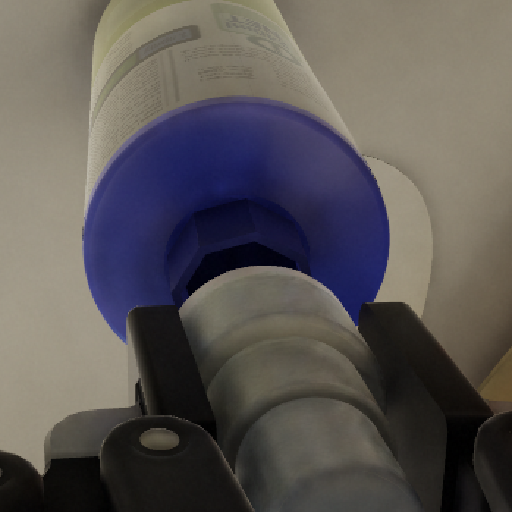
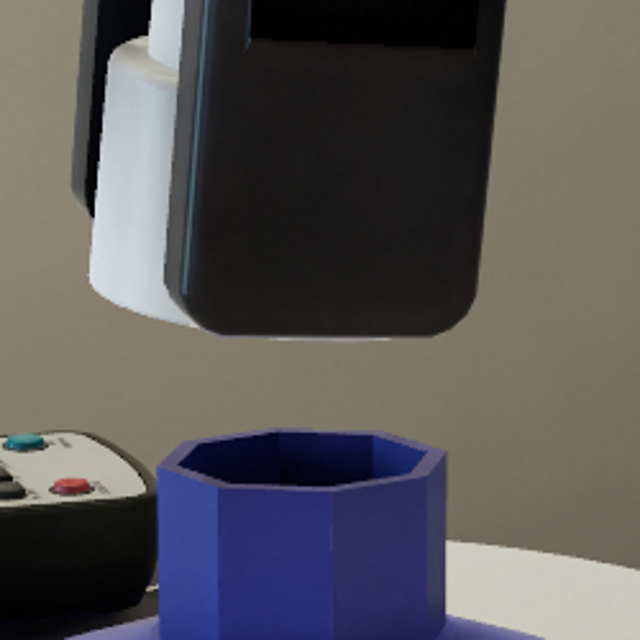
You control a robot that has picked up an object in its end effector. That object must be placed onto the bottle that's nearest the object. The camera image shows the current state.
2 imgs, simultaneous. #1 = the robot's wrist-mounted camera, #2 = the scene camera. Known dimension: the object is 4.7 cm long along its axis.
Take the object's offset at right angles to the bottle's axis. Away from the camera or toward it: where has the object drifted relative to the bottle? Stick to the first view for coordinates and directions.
Away from it
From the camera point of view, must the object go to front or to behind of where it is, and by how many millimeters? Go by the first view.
To front, 2.5 mm
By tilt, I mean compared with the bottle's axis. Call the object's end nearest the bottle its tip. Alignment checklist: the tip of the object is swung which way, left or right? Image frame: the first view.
left
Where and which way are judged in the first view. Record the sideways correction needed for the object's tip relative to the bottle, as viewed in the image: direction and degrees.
Right, 5.2°
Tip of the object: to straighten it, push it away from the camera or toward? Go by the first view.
Toward
